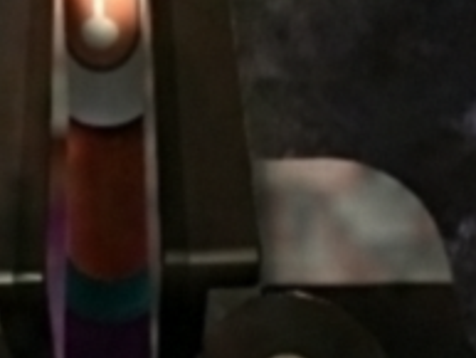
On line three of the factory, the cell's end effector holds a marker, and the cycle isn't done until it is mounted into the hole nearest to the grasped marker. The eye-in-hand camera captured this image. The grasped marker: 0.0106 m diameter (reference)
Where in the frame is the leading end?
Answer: (110, 242)
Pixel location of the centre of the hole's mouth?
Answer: (105, 266)
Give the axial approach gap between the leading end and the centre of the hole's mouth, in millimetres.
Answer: 2.0 mm
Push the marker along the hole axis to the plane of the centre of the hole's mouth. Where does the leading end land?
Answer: (107, 252)
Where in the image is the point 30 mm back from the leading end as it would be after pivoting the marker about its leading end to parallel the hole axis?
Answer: (160, 57)
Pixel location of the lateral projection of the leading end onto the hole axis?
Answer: (108, 256)
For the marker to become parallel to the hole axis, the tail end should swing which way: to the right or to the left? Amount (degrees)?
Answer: right, 11 degrees
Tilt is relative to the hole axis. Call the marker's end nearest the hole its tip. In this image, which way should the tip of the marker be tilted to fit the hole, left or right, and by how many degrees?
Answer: Left, 11 degrees
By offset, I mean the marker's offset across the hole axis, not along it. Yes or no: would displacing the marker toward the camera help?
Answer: Yes
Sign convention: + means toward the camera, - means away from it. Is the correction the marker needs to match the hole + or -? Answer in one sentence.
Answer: The correction is +.
